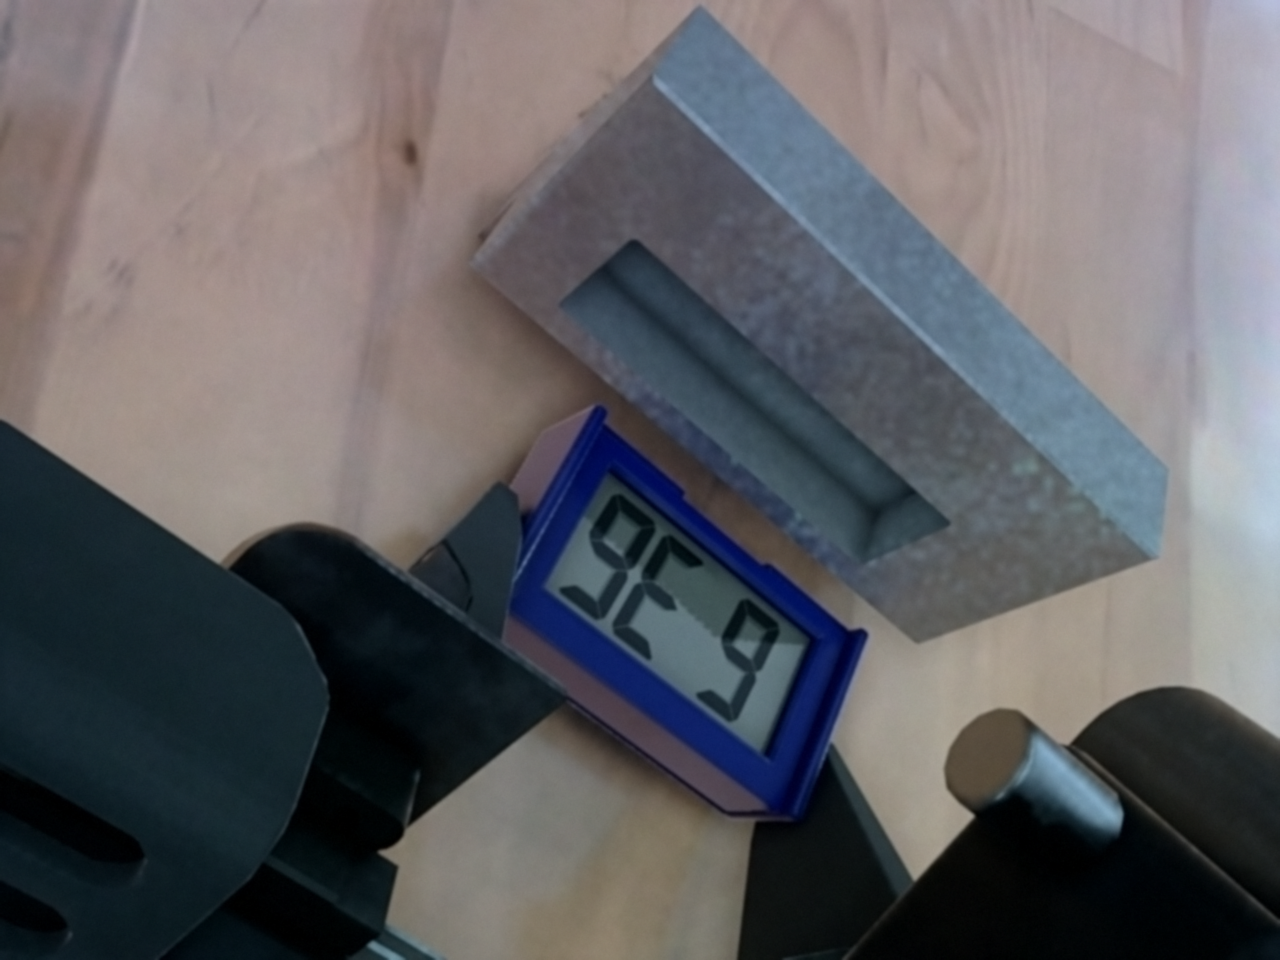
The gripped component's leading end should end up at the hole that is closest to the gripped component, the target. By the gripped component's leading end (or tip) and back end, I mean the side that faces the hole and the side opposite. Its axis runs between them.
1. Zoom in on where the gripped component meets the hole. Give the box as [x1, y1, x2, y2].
[340, 100, 1100, 860]
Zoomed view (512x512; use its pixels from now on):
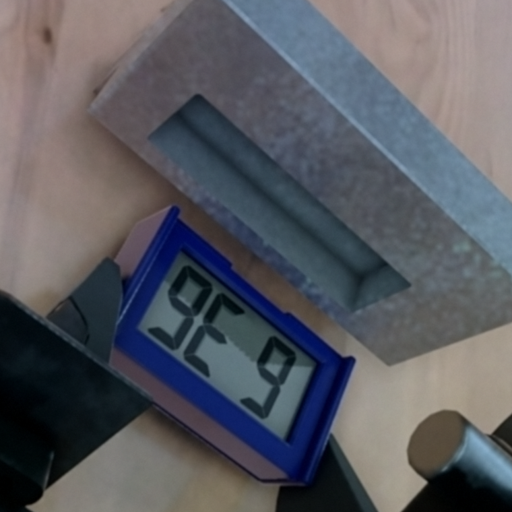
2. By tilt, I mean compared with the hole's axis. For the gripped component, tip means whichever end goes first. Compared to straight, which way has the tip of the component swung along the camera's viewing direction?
Toward the camera
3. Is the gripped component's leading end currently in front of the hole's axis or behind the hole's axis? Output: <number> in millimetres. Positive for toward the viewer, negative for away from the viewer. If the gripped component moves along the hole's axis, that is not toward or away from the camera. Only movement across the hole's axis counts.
-26
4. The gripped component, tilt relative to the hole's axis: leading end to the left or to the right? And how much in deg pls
2 degrees right
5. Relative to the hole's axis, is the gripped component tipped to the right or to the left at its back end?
left
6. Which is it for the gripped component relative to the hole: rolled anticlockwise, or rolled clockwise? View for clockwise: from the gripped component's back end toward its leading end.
clockwise
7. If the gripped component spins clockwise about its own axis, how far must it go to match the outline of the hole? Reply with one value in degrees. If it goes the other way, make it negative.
-3
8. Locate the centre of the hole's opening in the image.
[280, 212]
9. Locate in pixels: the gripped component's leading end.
[249, 291]
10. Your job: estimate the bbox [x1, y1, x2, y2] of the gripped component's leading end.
[136, 202, 359, 366]
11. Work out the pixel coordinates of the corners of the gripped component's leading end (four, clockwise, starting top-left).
[136, 221], [175, 202], [359, 359], [312, 366]
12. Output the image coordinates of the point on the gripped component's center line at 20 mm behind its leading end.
[216, 361]
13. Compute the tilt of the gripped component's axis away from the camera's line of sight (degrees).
61
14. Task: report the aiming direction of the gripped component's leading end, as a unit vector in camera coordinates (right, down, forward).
[0.41, -0.77, 0.50]
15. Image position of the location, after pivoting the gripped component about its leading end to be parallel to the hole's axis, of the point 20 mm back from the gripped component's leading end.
[222, 356]
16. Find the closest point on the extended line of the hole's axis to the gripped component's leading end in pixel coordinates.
[276, 222]
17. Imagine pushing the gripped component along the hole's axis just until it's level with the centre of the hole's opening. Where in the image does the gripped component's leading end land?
[254, 282]
